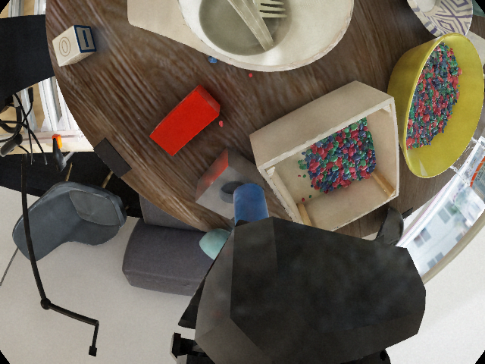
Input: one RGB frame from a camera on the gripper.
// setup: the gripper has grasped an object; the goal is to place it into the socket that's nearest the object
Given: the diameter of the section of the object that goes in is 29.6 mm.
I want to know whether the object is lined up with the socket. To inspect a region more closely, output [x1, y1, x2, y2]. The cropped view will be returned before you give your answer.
[170, 120, 290, 240]
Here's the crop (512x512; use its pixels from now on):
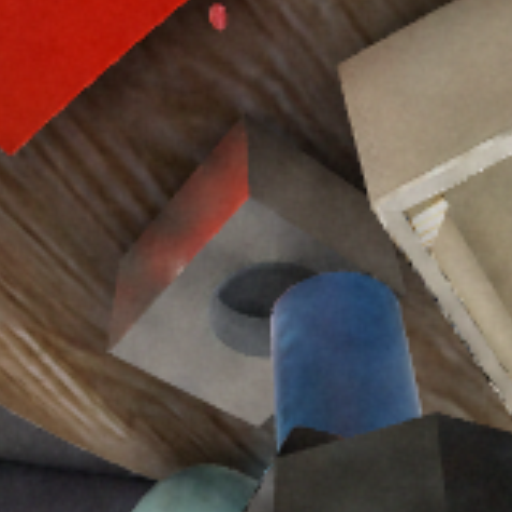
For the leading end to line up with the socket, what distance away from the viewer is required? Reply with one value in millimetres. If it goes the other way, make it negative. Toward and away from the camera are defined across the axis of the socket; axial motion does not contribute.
+4.5
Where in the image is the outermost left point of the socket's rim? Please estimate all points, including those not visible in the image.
(208, 319)
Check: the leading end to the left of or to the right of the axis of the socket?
Right
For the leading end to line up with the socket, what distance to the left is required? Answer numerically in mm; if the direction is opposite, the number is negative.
+14.5
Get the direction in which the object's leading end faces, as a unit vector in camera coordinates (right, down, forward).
[-0.07, -0.66, 0.75]
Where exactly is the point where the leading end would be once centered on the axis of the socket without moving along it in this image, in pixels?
(273, 340)
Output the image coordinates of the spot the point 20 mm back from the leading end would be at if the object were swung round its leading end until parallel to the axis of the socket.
(345, 382)
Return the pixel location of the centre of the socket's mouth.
(271, 312)
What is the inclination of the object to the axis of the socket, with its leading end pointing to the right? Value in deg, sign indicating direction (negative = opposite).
+1
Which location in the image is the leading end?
(335, 318)
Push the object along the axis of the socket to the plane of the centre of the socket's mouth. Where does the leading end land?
(331, 290)
